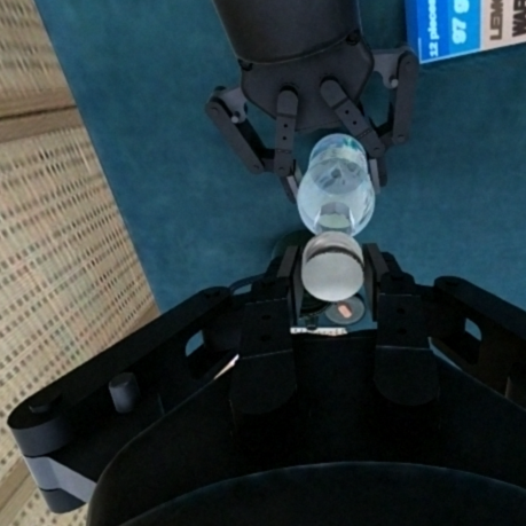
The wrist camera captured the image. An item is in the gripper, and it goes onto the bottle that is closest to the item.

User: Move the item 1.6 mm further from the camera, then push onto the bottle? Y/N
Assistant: No. Swing the item's back end 3° to the left, pivoting on its leading end. Then make that move, and guide it straight on.
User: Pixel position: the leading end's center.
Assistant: [332, 255]
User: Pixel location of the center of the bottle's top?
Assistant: [334, 230]
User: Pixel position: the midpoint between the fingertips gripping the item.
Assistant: [333, 267]
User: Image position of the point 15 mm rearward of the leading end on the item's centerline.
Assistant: [333, 272]
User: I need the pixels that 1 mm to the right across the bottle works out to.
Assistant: 1.6
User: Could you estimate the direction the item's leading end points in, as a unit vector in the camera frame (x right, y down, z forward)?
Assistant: [-0.05, -0.49, 0.87]
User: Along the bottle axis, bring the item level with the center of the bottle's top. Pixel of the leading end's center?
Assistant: [334, 228]
